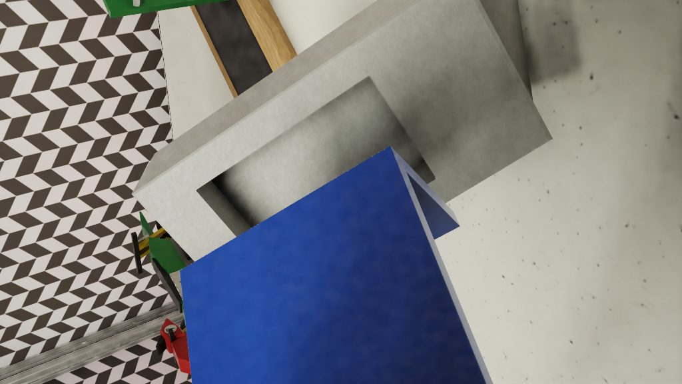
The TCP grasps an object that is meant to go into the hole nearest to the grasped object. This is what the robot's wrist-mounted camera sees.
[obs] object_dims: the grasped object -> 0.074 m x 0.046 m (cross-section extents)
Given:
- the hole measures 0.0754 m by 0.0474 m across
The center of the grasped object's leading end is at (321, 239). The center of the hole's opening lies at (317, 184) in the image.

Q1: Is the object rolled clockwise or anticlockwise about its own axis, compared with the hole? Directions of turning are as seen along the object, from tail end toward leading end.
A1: anticlockwise

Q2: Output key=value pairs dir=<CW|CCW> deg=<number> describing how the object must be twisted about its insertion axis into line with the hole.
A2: dir=CW deg=3

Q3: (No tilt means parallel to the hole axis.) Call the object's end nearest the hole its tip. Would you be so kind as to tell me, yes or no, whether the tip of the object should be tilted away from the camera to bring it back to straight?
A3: Yes

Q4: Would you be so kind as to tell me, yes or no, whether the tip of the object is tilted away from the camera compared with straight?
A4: No

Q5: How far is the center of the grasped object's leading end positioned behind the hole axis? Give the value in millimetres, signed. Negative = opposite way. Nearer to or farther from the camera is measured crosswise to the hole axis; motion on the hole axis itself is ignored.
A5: 0.1

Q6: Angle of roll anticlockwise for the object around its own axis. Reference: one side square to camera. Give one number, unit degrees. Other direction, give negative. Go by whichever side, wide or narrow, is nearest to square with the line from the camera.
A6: 25
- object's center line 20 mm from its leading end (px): (337, 296)
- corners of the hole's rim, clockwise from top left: (195, 190), (369, 75), (436, 178), (272, 278)
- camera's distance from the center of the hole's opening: 22.1 cm
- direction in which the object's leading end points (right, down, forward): [-0.25, -0.78, 0.58]
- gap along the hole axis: 40.4 mm
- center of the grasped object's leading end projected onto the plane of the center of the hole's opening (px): (317, 184)
